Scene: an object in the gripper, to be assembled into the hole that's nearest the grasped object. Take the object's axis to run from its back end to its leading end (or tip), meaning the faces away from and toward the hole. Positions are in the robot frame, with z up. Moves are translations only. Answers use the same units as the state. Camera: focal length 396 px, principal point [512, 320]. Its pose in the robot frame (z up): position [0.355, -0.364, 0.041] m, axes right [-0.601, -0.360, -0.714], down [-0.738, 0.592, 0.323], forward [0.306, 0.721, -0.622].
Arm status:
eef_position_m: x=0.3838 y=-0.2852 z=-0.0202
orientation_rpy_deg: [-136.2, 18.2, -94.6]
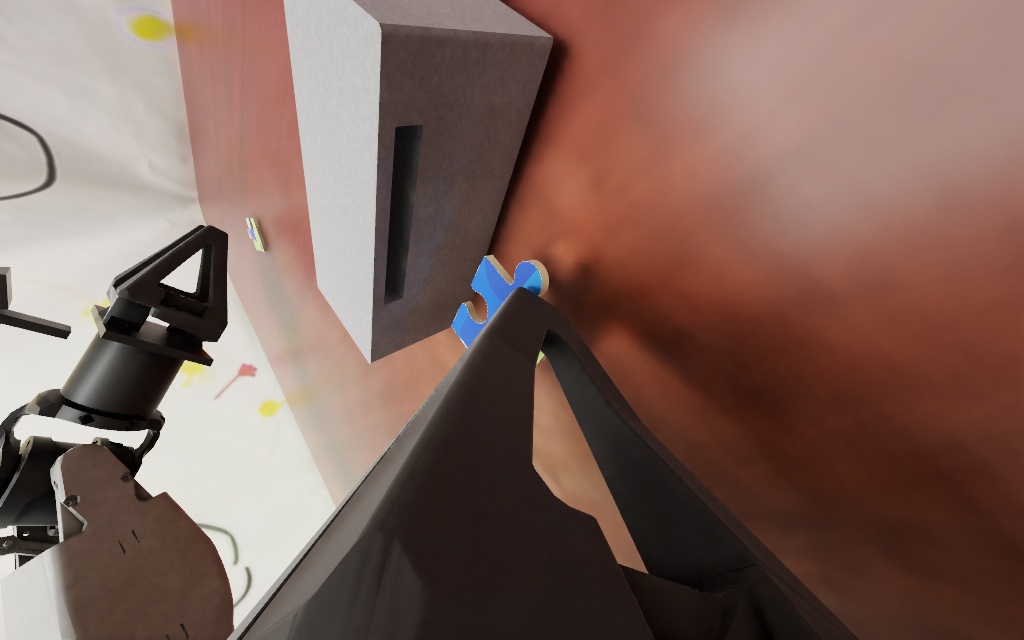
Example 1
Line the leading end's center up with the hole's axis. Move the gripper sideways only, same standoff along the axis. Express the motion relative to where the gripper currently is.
x=0.0009 y=-0.0143 z=0.0158
